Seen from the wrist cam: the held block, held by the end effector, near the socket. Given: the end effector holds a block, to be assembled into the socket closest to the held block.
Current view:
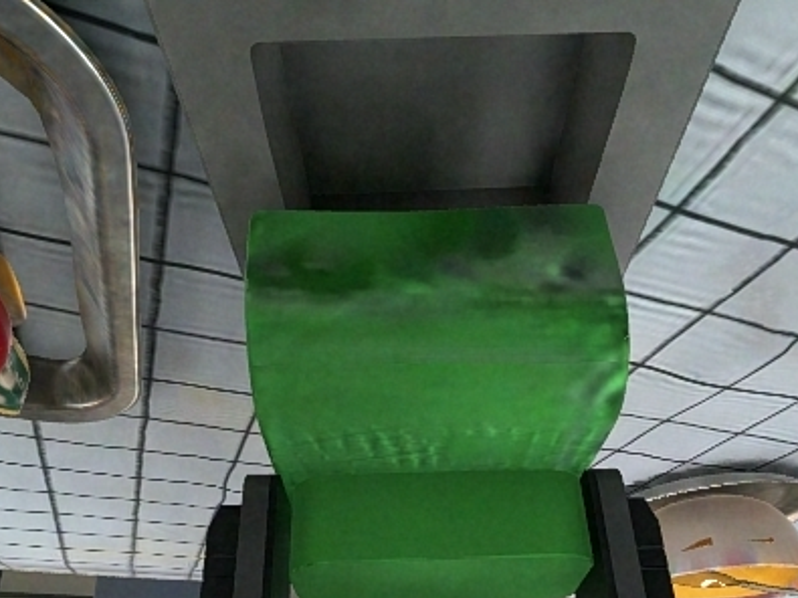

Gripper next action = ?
Swing the block's back end 6° to the far side, pivoting on its leading end. Move the block 4.7 mm right and 13.3 mm to the near side. Then guide it straight in.

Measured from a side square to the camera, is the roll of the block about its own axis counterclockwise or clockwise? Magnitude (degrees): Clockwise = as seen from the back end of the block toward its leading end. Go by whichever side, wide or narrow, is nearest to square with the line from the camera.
Clockwise, 4°
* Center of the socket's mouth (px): (437, 189)
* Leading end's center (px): (422, 323)
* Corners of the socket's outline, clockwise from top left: (244, 42), (641, 30), (563, 284), (304, 292)
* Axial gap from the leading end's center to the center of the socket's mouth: 24.8 mm
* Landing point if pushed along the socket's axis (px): (418, 234)
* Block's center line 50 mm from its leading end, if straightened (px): (431, 541)
